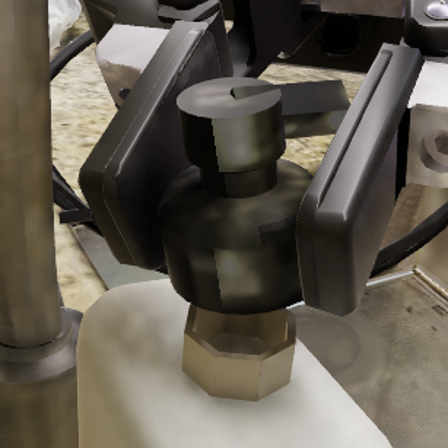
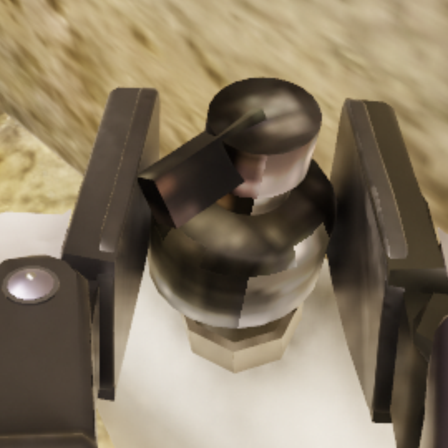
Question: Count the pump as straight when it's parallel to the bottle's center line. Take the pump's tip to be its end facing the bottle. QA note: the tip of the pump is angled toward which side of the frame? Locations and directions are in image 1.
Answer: Right

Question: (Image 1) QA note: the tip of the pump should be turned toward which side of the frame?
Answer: Left

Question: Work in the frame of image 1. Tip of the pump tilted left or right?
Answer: Right

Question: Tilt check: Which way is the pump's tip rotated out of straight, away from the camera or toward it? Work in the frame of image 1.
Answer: The tip is rotated 6° away from the camera.
